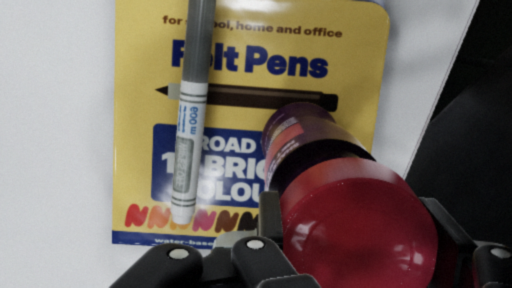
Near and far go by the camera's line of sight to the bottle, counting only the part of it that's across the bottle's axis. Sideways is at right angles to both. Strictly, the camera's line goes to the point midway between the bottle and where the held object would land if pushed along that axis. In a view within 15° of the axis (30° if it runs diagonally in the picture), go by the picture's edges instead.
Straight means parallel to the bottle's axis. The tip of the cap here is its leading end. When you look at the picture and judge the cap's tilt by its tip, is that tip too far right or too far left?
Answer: The tip is too far right.
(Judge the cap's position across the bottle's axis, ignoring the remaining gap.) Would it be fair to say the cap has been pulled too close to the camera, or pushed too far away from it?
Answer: pulled
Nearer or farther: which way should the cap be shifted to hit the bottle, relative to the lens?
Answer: Farther
